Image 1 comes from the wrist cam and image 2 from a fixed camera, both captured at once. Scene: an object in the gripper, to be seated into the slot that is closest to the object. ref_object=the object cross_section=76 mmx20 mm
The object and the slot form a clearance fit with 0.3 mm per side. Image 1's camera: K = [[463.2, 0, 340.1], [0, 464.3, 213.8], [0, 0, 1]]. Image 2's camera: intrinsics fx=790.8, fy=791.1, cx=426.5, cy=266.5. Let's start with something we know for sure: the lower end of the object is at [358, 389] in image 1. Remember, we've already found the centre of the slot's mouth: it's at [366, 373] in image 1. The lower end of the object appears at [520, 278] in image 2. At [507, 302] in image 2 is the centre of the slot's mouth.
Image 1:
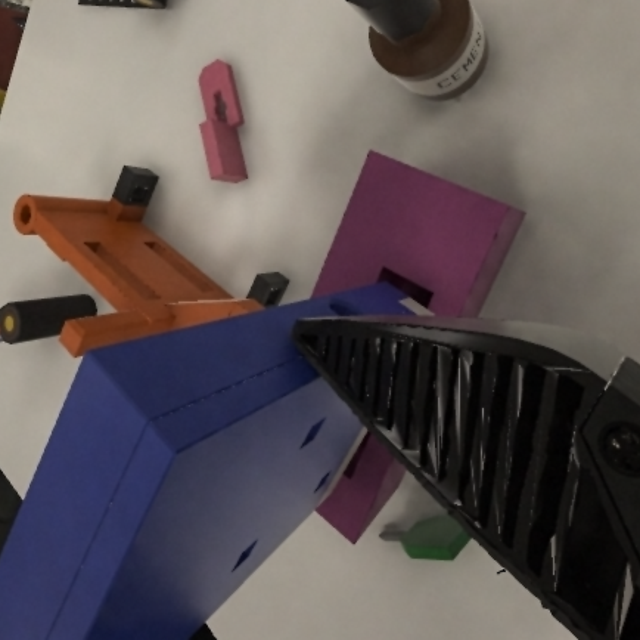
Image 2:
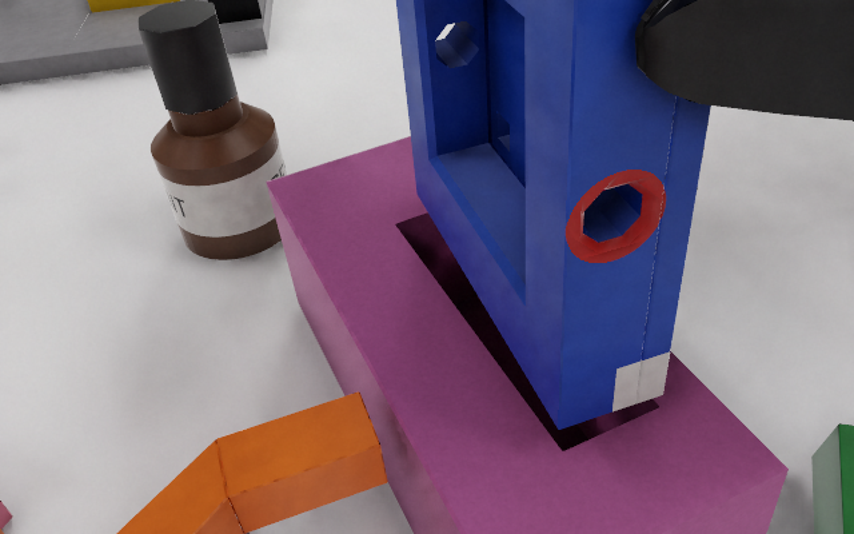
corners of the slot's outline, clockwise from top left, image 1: [382, 266], [433, 293], [350, 480], [307, 445]
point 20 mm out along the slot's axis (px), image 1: [340, 389]
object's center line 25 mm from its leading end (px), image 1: [322, 413]
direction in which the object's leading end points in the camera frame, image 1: [0.46, 0.04, 0.89]
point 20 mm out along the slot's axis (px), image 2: [505, 228]
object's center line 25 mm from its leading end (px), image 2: [519, 176]
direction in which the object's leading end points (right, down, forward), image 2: [0.08, 0.76, 0.64]
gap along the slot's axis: 8.0 mm
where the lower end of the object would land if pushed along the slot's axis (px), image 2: [521, 306]
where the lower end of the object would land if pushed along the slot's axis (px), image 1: [367, 382]

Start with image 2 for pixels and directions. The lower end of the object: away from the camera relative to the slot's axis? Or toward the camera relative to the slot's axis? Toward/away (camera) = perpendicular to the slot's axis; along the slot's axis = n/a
toward

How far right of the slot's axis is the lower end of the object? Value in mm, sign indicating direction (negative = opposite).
2.7

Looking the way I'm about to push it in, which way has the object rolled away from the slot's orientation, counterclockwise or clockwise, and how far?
Clockwise, 6°.

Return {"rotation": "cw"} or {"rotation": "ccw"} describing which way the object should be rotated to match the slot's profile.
{"rotation": "ccw"}

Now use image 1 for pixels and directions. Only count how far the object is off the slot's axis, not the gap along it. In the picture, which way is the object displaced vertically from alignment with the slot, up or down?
Down

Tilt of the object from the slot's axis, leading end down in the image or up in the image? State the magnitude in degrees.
0 degrees

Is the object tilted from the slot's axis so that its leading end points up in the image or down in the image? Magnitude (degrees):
0 degrees
